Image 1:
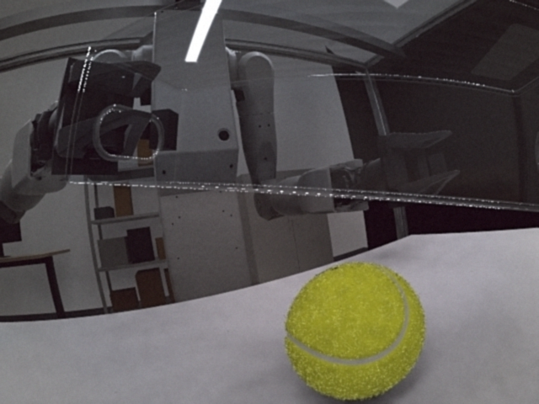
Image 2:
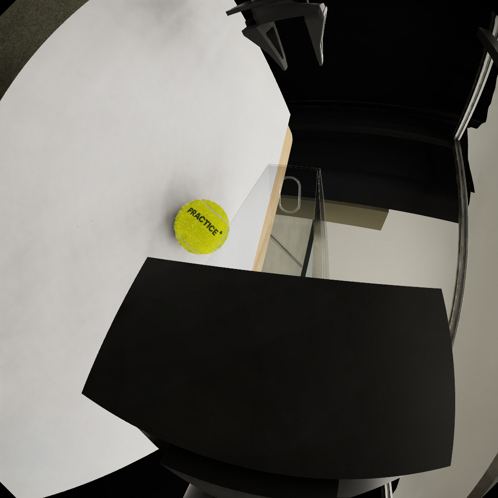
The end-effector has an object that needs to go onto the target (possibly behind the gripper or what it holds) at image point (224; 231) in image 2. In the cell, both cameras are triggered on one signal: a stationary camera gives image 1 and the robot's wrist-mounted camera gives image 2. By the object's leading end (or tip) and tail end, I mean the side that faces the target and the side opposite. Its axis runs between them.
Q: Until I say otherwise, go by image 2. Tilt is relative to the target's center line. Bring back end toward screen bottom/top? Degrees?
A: Toward screen bottom, 5.3°

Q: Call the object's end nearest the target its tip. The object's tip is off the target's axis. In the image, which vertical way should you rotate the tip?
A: Up

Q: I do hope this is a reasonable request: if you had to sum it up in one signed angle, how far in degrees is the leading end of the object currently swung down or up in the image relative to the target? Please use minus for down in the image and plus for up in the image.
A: -5.3°

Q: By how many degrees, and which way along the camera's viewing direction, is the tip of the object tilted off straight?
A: 12.6° toward the camera

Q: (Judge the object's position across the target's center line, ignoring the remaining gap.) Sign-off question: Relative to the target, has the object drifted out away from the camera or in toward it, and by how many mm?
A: Out away from the camera, 2 mm

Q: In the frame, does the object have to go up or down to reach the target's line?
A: It has to go up in the frame.
